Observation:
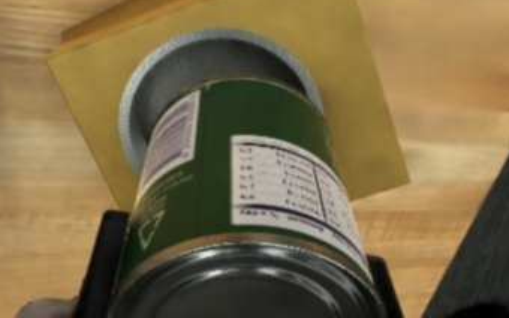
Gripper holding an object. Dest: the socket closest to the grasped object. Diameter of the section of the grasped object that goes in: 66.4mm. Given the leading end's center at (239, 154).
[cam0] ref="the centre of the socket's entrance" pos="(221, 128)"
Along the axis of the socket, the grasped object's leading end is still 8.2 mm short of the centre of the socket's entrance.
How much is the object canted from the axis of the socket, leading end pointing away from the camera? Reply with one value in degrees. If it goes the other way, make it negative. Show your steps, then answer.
If it were straight, the object would be seen about 27° from end-on
It's seen about 36° from end-on
Its tail end leans 36 - 27 = 9° away from the camera, so its leading end points toward the camera
Final answer: -9
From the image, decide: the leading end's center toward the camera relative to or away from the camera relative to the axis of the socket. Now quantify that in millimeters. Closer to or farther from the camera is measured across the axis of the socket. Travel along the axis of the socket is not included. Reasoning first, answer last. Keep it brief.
Leading end at (239, 154), socket at (221, 128)
Gap along the axis ≈ 8.2 mm
Pushed straight in, it lands at (239, 144)
Its miss has a component of 15.4 px away from the camera
Scale that way ≈ 2.43 px/mm
Offset = 15.4 / 2.43 = 6.3 mm
Final answer: away, 6.3 mm
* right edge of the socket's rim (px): (313, 130)
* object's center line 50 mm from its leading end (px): (242, 262)
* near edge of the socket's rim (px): (222, 38)
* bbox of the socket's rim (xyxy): [129, 38, 313, 208]
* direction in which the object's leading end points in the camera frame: [0.00, -0.47, 0.88]
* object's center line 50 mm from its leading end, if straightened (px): (241, 238)
